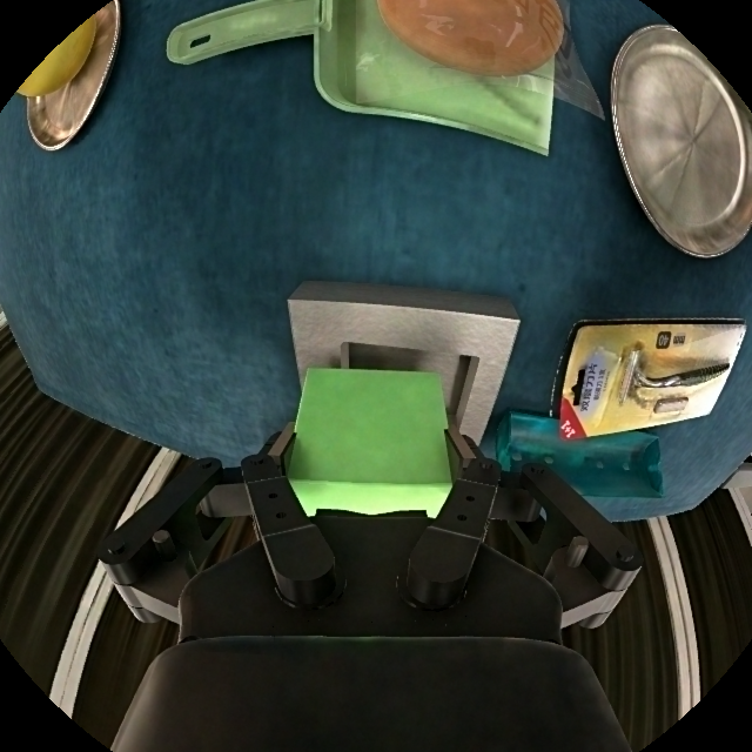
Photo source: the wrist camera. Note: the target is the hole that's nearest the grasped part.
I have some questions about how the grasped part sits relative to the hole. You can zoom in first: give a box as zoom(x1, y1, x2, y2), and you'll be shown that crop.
zoom(260, 230, 630, 600)
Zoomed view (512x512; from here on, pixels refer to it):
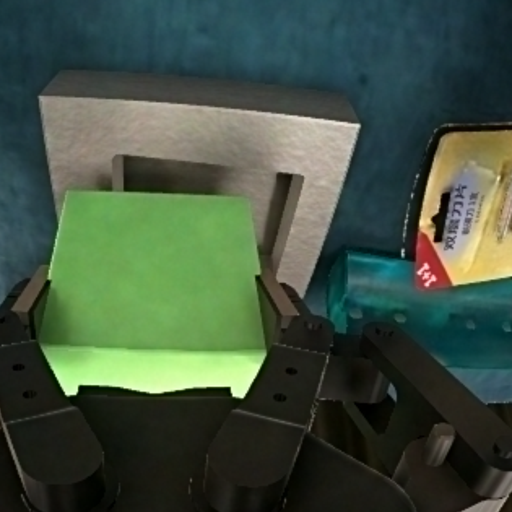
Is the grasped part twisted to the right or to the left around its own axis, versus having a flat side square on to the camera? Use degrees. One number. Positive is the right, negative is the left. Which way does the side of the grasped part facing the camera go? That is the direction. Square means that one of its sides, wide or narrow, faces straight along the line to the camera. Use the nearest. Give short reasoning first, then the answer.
Across its leading end, its midline runs from (74, 237) to (237, 245)
Square to the camera, that would run from (74, 236) to (237, 247)
So it's rolled about 2° to the left
Final answer: -2
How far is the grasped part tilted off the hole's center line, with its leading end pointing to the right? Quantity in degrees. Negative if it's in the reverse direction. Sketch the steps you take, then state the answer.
Leading end at (155, 242)
50 mm back along its center line: (148, 347)
If it were straight, that would be at (134, 339)
The difference has a component of 14.6 px to the right
At about 2.8 px/mm, that's 14.6 / 2.8 = 5.2 mm
Its tail end leans asin(5.2 / 50) = 6° that way, so its leading end points to the left
Final answer: -6
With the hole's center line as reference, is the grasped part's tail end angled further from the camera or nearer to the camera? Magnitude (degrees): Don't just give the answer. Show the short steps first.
If it were straight, the grasped part would be seen about 45° from end-on
It's seen about 50° from end-on
Its tail end leans 50 - 45 = 5° further from the camera, so its leading end points nearer to the camera
Final answer: 5° further
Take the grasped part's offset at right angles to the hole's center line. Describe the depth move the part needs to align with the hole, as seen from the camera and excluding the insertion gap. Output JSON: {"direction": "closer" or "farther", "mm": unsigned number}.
{"direction": "closer", "mm": 6.6}
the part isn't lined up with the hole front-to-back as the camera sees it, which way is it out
back, away from the camera
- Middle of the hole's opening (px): (201, 227)
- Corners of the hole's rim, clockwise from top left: (109, 153), (305, 172), (274, 286), (117, 269)
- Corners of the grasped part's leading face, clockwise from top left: (65, 186), (248, 195), (228, 285), (82, 278)
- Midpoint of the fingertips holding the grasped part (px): (154, 294)
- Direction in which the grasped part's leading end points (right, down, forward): [0.04, -0.70, 0.71]
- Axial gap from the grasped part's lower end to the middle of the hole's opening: 6.4 mm
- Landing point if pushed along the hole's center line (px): (157, 232)
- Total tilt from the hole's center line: 8°
